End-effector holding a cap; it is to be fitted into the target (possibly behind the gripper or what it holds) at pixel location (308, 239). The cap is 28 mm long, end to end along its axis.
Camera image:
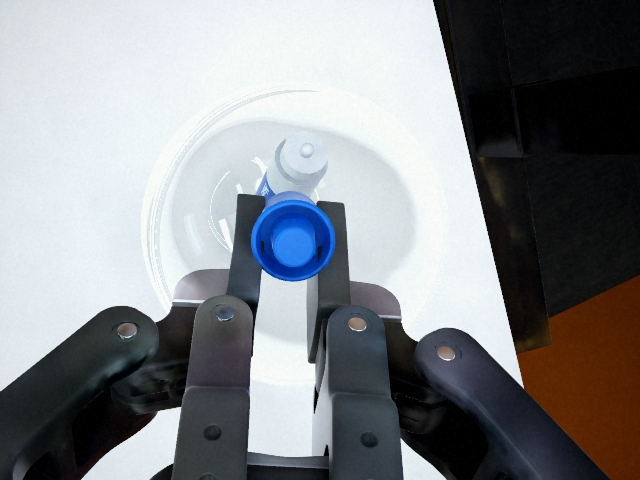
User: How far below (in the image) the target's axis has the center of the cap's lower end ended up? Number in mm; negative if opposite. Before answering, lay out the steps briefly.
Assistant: Leading end at [290, 220], target at [308, 239]
Gap along the axis ≈ 3.7 mm
Pushed straight in, it lands at [287, 219]
Its miss has a component of 20.2 px up in the image
Scale that way ≈ 3.76 px/mm
Offset = 20.2 / 3.76 = 5.4 mm
Final answer: -5.4
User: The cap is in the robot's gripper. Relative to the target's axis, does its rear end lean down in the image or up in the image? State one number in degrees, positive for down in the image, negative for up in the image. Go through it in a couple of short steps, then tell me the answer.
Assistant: Leading end at [290, 220]
20 mm back along its center line: [292, 238]
If it were straight, that would be at [306, 228]
The difference has a component of 10.6 px down in the image
At about 4.32 px/mm, that's 10.6 / 4.32 = 2.5 mm
Its rear end leans asin(2.5 / 20) = 7° that way, so its leading end points up in the image
Final answer: 7
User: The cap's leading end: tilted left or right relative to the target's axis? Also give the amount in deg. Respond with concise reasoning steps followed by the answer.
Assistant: Leading end at [290, 220]
20 mm back along its center line: [292, 238]
If it were straight, that would be at [306, 228]
The difference has a component of 12.8 px left
At about 4.26 px/mm, that's 12.8 / 4.26 = 3.0 mm
Its rear end leans asin(3.0 / 20) = 9° that way, so its leading end points right
Final answer: right, 9 degrees
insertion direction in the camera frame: [-0.22, -0.11, 0.97]
